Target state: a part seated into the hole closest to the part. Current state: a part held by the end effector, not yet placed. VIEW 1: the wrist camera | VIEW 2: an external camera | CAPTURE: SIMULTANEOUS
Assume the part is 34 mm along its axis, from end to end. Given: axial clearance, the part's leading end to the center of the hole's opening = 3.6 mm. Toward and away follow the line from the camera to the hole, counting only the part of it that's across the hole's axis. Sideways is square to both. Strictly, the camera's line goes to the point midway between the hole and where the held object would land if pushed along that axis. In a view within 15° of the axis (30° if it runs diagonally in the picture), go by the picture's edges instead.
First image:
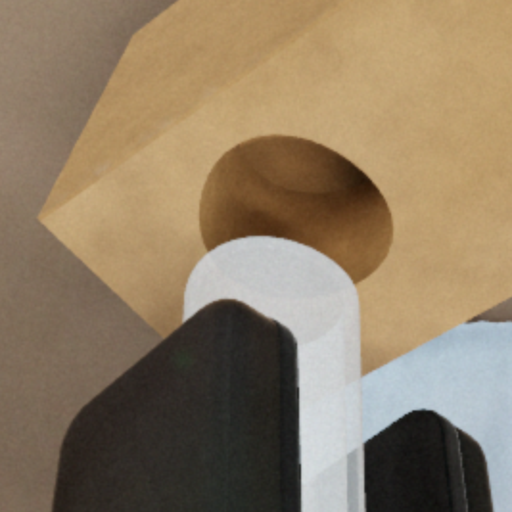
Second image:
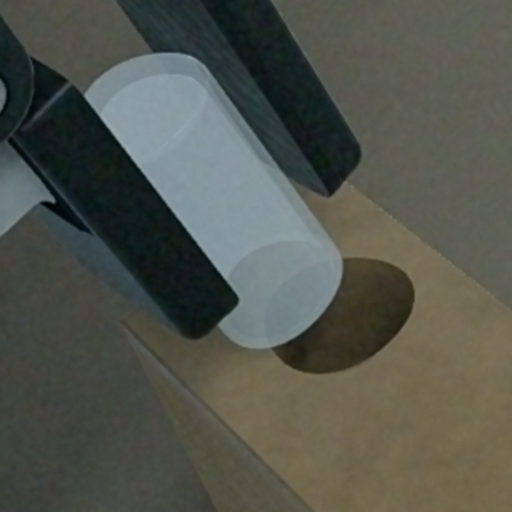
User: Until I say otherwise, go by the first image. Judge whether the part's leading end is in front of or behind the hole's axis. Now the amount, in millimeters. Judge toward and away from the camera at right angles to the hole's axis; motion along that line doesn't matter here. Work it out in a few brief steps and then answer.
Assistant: The first image: leading end at (269, 301), hole at (292, 222)
The second image: leading end at (276, 287), hole at (338, 312)
Let g be the gap along the axis, d the offset away from the first image's camera, and s the offset to the right in the first image
s ≈ -0.3 mm
In the first image it looks 7.4 mm out along the axis: 0.58 g + 0.82 d = 7.4
In the second image it looks -5.4 mm across the axis (right is positive): -0.85 d - 0.52 s = -5.4
Solving: g = 3.5 mm, d = 6.5 mm
So: 6.5 mm behind
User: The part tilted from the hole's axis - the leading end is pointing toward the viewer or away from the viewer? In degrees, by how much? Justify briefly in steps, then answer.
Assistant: If it were straight, the part would be seen about 39° from end-on
It's seen about 45° from end-on
Its tail end leans 45 - 39 = 6° away from the viewer, so its leading end points toward the viewer
So: 6° toward
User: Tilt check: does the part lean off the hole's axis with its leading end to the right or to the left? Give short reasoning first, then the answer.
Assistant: Leading end at (269, 301)
10 mm back along its center line: (267, 384)
If it were straight, that would be at (250, 373)
The difference has a component of 19.3 px to the right
At about 11.84 px/mm, that's 19.3 / 11.84 = 1.6 mm
Its tail end leans asin(1.6 / 10) = 9° that way, so its leading end points to the left
So: Left
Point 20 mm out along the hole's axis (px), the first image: (256, 367)
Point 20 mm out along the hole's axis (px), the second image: (291, 190)
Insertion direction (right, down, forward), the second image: [0.13, 0.73, 0.67]
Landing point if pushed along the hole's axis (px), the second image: (285, 308)
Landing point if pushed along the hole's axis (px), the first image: (274, 277)
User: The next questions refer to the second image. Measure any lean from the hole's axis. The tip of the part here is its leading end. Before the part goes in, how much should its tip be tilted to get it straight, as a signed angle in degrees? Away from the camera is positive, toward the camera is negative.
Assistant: -5°
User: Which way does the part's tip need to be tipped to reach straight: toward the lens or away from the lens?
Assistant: Toward the lens, by 5°.
